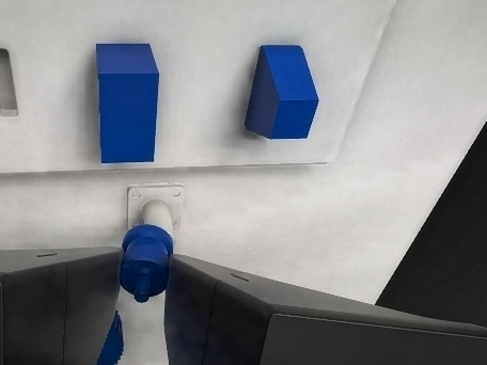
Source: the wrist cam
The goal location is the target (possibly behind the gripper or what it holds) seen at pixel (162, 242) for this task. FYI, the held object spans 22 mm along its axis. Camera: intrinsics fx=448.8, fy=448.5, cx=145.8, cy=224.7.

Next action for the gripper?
Tilt the held object's back end 10° to the right and 10° away from the viewer, pivoting on its leading end. Shift the held object 4.0 mm to the right and 5.2 mm away from the viewer. Then slide it straight on.
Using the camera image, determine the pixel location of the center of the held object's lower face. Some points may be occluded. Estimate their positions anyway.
(148, 244)
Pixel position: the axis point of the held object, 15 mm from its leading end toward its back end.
(143, 280)
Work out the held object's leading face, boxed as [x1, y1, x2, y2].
[122, 223, 173, 264]
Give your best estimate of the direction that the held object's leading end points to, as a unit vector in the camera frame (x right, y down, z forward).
[0.08, -0.56, 0.83]
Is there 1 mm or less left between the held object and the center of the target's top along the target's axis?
no
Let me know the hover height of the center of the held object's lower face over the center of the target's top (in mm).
5.0
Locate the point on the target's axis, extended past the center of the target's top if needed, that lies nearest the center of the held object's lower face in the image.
(164, 254)
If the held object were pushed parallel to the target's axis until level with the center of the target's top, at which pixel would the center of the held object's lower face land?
(146, 232)
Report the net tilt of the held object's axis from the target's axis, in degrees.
14
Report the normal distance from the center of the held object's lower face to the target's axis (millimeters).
6.6
